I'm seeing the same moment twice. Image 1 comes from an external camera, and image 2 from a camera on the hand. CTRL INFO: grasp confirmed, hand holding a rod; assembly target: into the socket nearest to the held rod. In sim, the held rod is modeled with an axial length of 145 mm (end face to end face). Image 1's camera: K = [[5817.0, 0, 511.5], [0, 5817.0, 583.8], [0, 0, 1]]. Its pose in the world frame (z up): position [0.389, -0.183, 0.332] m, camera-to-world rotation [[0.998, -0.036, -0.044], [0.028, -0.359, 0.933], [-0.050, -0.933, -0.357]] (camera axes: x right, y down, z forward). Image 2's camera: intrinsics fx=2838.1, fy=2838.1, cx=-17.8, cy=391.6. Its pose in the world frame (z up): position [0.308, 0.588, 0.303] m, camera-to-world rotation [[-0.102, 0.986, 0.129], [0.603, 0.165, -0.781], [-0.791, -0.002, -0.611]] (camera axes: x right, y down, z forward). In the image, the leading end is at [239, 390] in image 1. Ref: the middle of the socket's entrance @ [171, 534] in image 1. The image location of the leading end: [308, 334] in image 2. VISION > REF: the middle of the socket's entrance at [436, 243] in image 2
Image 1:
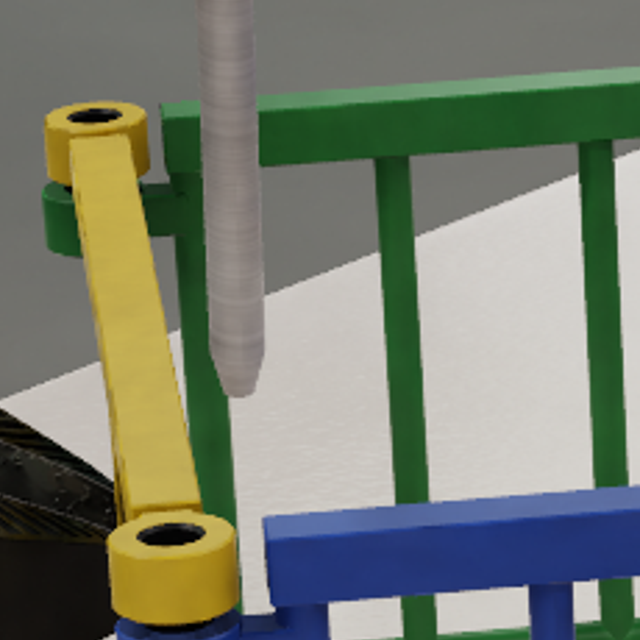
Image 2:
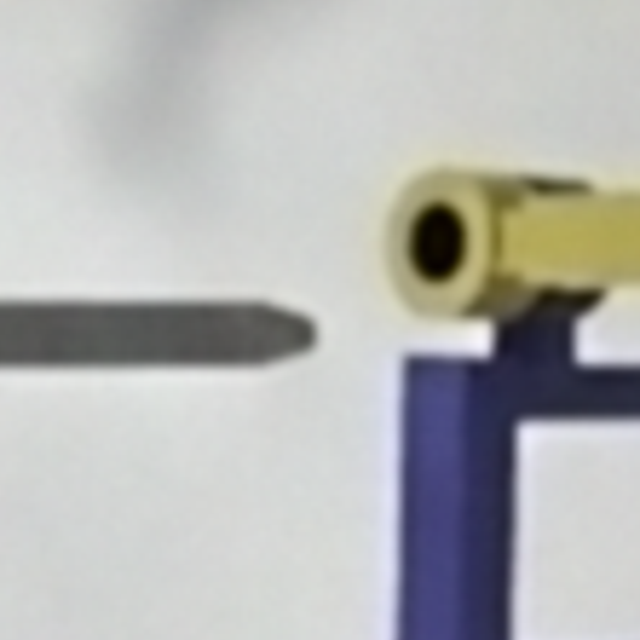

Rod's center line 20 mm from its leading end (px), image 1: [233, 227]
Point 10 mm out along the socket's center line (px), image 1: [164, 448]
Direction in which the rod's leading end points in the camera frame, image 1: [0.01, 0.85, 0.53]
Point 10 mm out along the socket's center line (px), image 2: [358, 239]
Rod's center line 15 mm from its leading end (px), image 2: [159, 334]
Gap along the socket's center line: 15.9 mm
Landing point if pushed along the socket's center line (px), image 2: [434, 336]
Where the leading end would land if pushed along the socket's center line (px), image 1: [249, 528]
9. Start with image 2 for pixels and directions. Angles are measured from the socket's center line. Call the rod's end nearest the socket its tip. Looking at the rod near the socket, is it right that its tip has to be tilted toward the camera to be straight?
No
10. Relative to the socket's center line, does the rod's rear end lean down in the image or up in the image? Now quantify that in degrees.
1° down
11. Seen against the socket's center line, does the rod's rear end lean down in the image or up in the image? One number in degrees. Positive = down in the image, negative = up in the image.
1
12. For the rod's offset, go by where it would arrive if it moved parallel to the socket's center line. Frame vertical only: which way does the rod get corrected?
Toward the top
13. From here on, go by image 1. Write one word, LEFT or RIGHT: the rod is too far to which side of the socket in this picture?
RIGHT
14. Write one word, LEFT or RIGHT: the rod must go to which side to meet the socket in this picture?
LEFT
